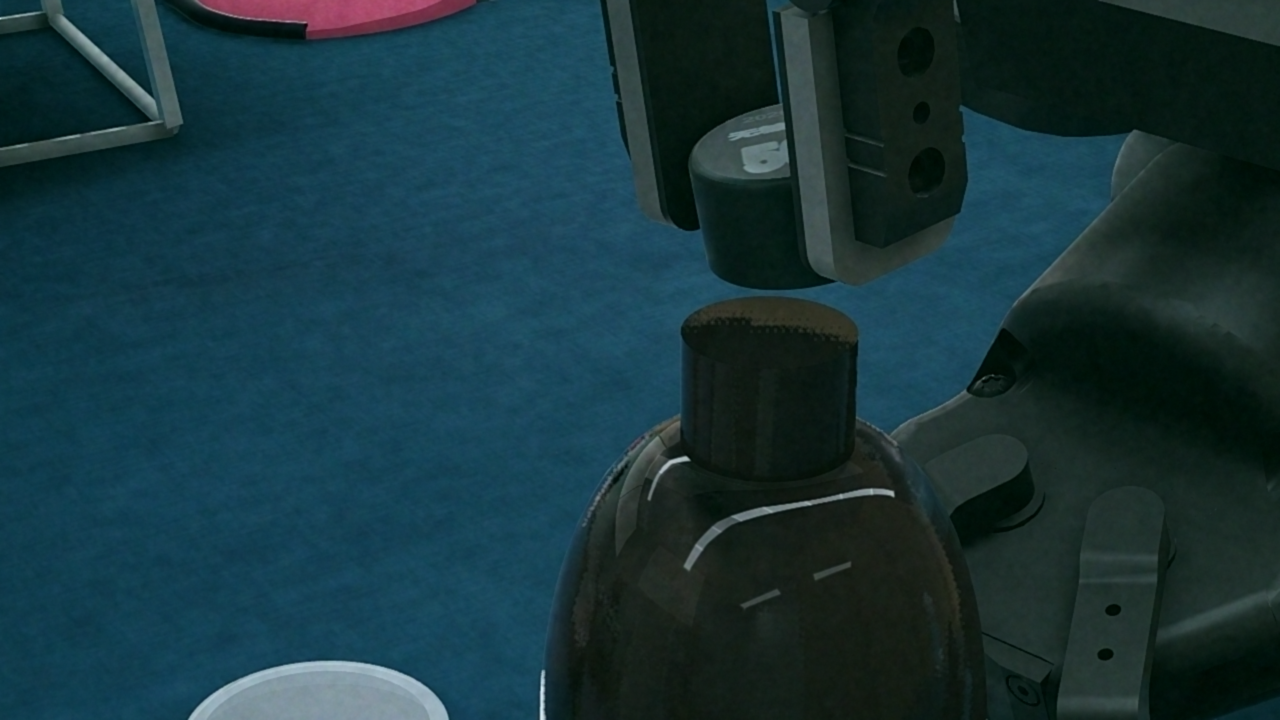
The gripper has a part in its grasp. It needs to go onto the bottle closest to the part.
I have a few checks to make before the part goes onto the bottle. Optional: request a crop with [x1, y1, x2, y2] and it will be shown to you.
[620, 30, 1110, 520]
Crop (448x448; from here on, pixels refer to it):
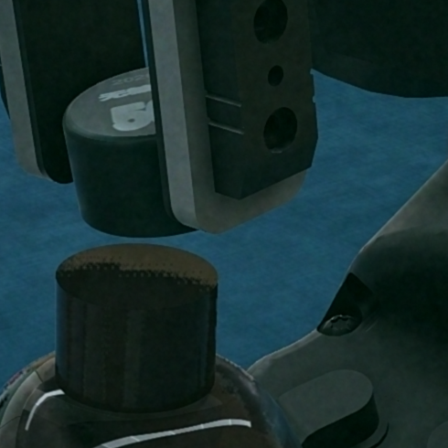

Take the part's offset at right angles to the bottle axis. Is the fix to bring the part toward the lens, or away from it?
Toward the lens, 8.8 mm.

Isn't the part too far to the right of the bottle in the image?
Yes

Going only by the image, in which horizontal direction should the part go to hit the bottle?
Leftward

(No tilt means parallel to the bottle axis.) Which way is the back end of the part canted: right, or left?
It's canted left.

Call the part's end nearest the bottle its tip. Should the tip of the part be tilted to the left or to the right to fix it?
The tip should be tilted to the left.

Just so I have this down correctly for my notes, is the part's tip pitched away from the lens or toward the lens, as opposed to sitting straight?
Away

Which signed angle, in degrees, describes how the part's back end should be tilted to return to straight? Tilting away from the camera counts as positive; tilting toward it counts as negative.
+2.2°
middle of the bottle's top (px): (136, 274)
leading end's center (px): (172, 195)
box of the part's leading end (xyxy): [79, 155, 265, 238]
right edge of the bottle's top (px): (219, 276)
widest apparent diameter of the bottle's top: 163 px
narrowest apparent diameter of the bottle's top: 68 px
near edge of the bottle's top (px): (135, 310)
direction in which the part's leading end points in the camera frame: [0.19, 0.88, 0.44]
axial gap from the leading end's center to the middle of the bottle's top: 9.1 mm
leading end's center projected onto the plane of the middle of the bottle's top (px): (171, 251)
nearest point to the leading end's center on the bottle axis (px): (137, 218)
